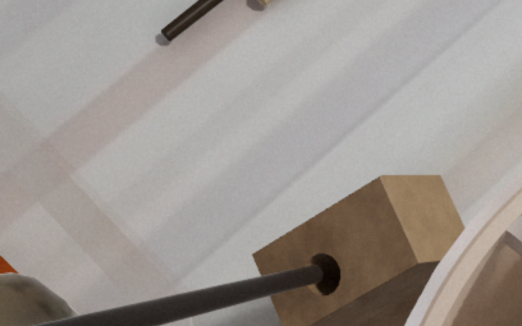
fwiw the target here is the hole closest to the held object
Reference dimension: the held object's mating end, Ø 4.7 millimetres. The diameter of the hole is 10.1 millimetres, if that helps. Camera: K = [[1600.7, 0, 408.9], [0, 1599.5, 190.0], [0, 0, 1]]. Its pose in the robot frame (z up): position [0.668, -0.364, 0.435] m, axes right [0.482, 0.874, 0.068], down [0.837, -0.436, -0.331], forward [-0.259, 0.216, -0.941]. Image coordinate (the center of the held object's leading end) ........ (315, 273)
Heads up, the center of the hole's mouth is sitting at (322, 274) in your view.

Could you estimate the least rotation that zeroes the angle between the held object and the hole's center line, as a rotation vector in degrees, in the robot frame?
[2, -4, -3]
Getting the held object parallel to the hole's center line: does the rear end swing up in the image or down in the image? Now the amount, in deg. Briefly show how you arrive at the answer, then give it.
Leading end at (315, 273)
50 mm back along its center line: (201, 301)
If it were straight, that would be at (185, 287)
The difference has a component of 15.9 px down in the image
At about 4.83 px/mm, that's 15.9 / 4.83 = 3.3 mm
Its rear end leans asin(3.3 / 50) = 4° that way, so its leading end points up in the image
Final answer: Up, 4 degrees
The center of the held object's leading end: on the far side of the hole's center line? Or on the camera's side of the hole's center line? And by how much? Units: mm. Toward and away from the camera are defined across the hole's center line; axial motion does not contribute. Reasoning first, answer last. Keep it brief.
Leading end at (315, 273), hole at (322, 274)
Gap along the axis ≈ 8.3 mm
Pushed straight in, it lands at (334, 271)
Its miss has a component of 12.0 px towards the camera
Scale that way ≈ 3.53 px/mm
Offset = 12.0 / 3.53 = 3.4 mm
Final answer: Camera's side, 3.4 mm
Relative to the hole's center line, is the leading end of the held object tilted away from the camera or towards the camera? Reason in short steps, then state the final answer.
If it were straight, the held object would be seen about 33° from end-on
It's seen about 29° from end-on
Its rear end leans 33 - 29 = 4° towards the camera, so its leading end points away from the camera
Final answer: Away
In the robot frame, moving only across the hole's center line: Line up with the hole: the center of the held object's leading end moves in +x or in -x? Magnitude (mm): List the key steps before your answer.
Move down in the image ≈ 0.4 mm, along [0.89, -0.35, -0.28]
Move away from the camera ≈ 3.4 mm, along [-0.45, -0.70, -0.55]
x: 0.4 × 0.89 + 3.4 × -0.45 = -1.2 mm
Final answer: -x, 1.2 mm
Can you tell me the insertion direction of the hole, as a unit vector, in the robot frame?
[0.00, 0.62, -0.79]
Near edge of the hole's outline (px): (340, 272)
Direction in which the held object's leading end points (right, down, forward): [0.42, -0.07, 0.90]
